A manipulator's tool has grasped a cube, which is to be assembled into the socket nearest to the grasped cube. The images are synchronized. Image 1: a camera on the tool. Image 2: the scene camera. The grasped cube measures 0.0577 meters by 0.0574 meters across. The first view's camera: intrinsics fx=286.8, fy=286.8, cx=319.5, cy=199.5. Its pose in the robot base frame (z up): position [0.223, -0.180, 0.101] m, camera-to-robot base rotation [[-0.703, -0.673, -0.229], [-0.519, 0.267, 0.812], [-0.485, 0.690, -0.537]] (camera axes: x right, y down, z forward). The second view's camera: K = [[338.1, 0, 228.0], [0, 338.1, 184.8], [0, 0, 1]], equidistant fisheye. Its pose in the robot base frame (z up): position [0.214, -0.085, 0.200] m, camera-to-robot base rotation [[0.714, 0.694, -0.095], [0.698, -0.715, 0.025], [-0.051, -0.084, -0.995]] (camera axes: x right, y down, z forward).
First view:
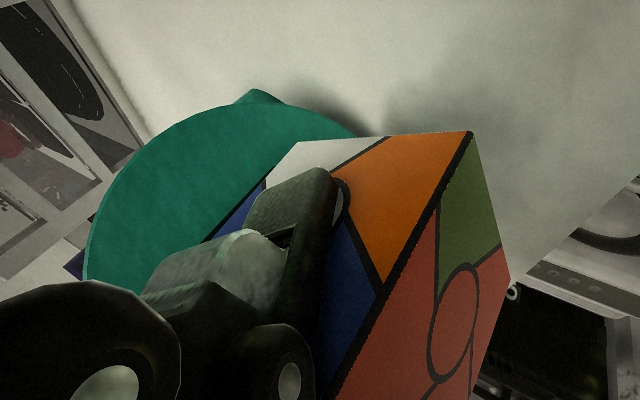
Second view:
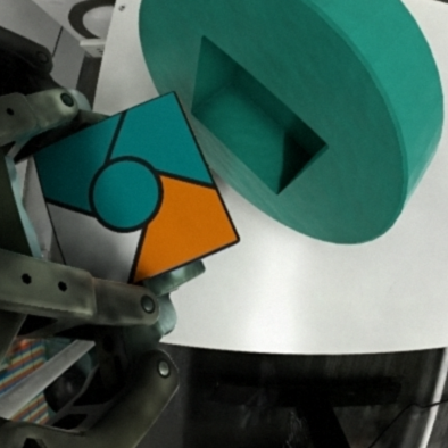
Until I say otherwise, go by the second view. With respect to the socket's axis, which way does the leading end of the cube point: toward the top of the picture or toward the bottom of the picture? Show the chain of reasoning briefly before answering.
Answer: Leading end at [207, 179]
50 mm back along its center line: [96, 226]
If it were straight, that would be at [116, 265]
The difference has a component of 43.2 px toward the top of the picture
At about 2.51 px/mm, that's 43.2 / 2.51 = 17.2 mm
Its tail end leans asin(17.2 / 50) = 20° that way, so its leading end points toward the bottom of the picture
Final answer: down

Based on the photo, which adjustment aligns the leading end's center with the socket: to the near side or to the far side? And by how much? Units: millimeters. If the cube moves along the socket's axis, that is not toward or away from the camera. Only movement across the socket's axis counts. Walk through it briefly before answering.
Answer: The second view: leading end at [207, 179], socket at [245, 125]
The first view: leading end at [293, 254], socket at [279, 261]
Let g be the gap along the axis, d the offset away from the second view's camera, and s the offset downward in the second view
s ≈ 5.9 mm
In the second view it looks 26.4 mm out along the axis: 0.88 g + 0.47 d - 0.01 s = 26.4
In the first view it looks -4.6 mm across the axis (down is positive): -0.97 d - 0.26 s = -4.6
Solving: g = 28.4 mm, d = 3.2 mm
Final answer: 3.2 mm to the near side

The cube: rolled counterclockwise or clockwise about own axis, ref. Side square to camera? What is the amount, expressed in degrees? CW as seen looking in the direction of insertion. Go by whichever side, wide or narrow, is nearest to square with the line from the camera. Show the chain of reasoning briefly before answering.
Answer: Across its leading end, its midline runs from [181, 120] to [235, 244]
Square to the camera, that would run from [180, 115] to [233, 243]
So it's rolled about 12° counterclockwise
Final answer: 12° counterclockwise

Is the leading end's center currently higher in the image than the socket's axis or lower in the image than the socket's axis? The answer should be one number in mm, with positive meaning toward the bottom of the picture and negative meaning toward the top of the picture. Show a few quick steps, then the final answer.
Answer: Leading end at [207, 179], socket at [245, 125]
Gap along the axis ≈ 28.2 mm
Pushed straight in, it lands at [252, 138]
Its miss has a component of 13.5 px toward the bottom of the picture
Scale that way ≈ 2.3 px/mm
Offset = 13.5 / 2.3 = 5.9 mm
Final answer: 5.9

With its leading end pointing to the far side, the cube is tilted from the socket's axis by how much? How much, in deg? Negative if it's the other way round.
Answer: -12

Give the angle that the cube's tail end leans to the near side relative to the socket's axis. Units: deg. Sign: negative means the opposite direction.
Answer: -12
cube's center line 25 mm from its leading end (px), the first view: [344, 275]
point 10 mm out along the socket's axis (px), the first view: [284, 264]
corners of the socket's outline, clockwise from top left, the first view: [274, 164], [365, 251], [285, 359], [171, 274]
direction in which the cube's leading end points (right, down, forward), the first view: [-0.67, -0.11, 0.74]
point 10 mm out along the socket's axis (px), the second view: [229, 139]
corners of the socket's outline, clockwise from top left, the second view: [202, 33], [330, 147], [277, 195], [190, 113]
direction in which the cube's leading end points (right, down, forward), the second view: [0.91, -0.38, 0.13]
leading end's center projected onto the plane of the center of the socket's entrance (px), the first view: [277, 246]

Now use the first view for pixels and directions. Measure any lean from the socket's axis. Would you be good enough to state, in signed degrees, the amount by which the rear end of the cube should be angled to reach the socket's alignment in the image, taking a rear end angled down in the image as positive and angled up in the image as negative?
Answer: -8°

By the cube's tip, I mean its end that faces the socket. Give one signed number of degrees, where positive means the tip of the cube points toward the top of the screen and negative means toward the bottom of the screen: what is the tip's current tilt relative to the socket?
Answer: 8
